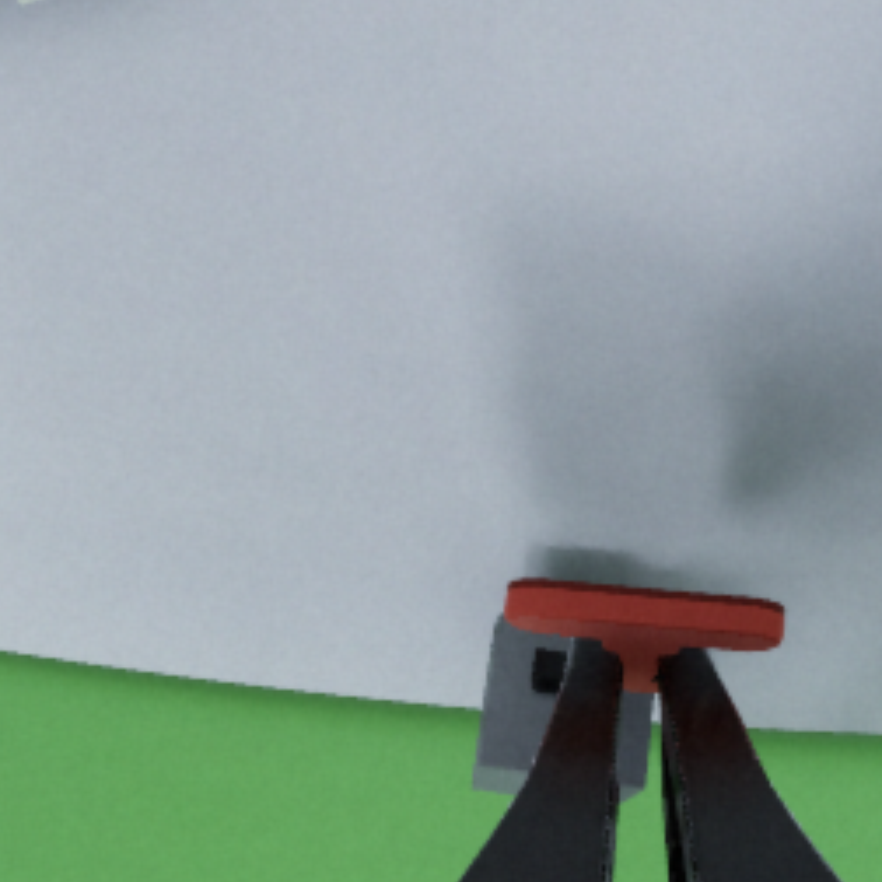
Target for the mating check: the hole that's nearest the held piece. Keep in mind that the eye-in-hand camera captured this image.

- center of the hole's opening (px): (570, 675)
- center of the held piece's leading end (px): (638, 679)
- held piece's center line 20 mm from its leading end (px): (639, 651)
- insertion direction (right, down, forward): [-0.22, 0.37, 0.90]
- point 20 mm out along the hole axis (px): (588, 645)
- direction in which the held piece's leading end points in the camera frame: [-0.03, 0.34, 0.94]

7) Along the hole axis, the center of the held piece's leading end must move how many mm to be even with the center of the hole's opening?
Unclear from nearly end-on: probably 13 to 32 mm. A side view would help.
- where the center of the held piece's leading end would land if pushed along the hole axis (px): (616, 703)
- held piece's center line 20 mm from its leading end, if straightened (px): (667, 646)

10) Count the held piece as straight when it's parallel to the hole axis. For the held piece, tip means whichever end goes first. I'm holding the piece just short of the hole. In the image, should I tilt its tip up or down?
Down

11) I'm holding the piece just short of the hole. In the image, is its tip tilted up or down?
Up

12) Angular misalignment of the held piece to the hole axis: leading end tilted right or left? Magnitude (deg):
11 degrees right

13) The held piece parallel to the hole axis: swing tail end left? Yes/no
no

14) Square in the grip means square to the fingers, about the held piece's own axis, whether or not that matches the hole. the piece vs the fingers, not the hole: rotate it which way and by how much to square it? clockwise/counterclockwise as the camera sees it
counterclockwise, 5°

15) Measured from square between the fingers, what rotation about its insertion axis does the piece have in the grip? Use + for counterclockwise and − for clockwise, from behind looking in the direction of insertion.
-5°

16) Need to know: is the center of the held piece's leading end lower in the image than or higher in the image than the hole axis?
lower

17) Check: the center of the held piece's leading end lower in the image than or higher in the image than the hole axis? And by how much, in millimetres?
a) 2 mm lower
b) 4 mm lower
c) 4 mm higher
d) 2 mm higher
b
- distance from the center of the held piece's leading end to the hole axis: 9 mm
